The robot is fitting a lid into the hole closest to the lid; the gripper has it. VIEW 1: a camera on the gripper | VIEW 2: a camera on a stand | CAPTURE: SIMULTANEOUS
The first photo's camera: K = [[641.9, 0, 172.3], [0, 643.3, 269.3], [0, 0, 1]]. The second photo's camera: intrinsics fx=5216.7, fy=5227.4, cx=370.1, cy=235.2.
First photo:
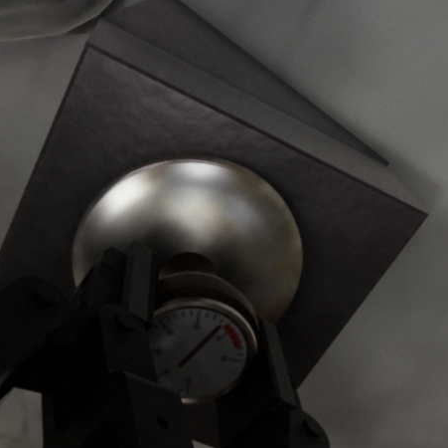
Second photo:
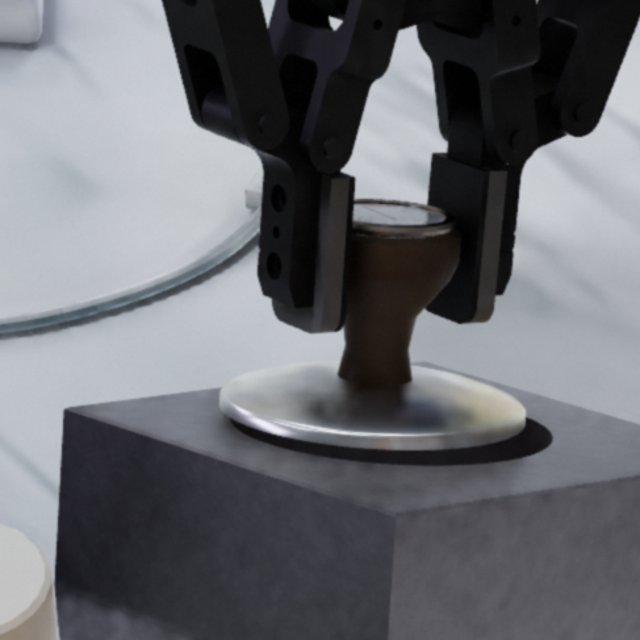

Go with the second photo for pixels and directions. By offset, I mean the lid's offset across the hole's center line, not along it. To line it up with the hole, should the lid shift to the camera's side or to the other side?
the camera's side
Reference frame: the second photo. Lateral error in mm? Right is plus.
-4.7 mm
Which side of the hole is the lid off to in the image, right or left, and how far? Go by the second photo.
Left, 4.7 mm
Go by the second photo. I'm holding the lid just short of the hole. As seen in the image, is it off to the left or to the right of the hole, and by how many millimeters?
To the left, 4.7 mm
